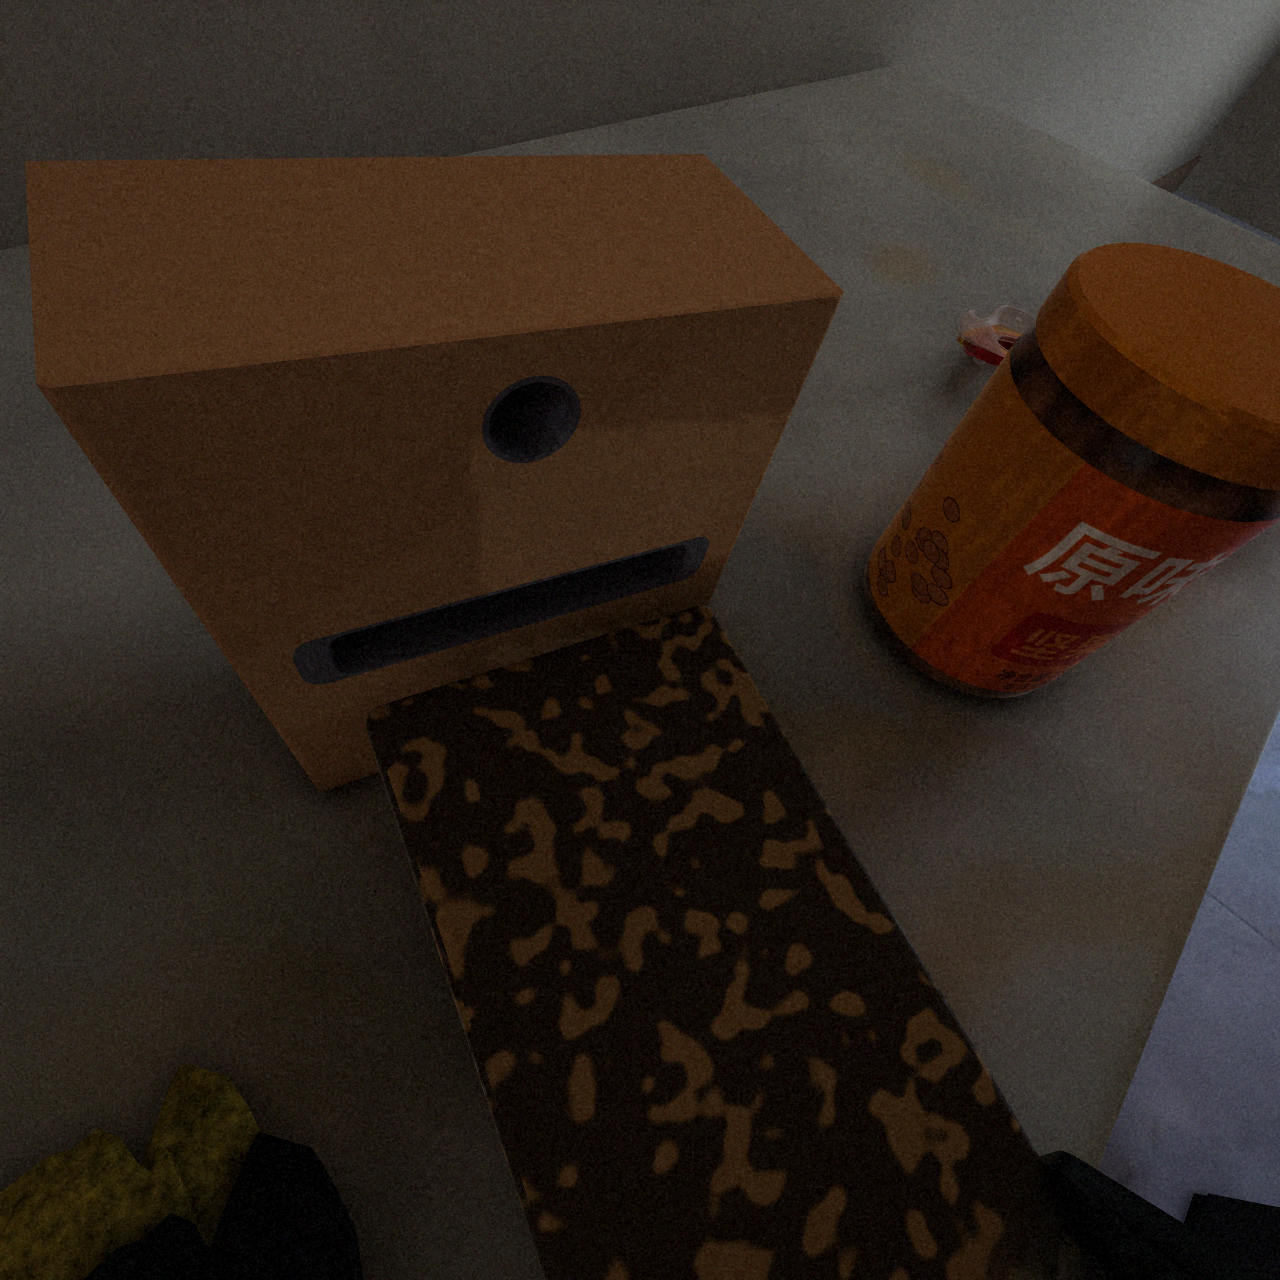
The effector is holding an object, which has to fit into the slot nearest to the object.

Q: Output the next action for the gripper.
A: Swing the object's rear end 5° nearer to the camera, pivoting on its leading end. Twist it 2° anticlockwise, as seen from its rear end. Move the object 4.2 mm nearer to the camera. Then slide it straight in.
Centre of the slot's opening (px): (525, 605)
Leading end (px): (551, 657)
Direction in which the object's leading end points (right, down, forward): [-0.44, -0.82, 0.36]
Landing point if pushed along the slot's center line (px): (531, 614)
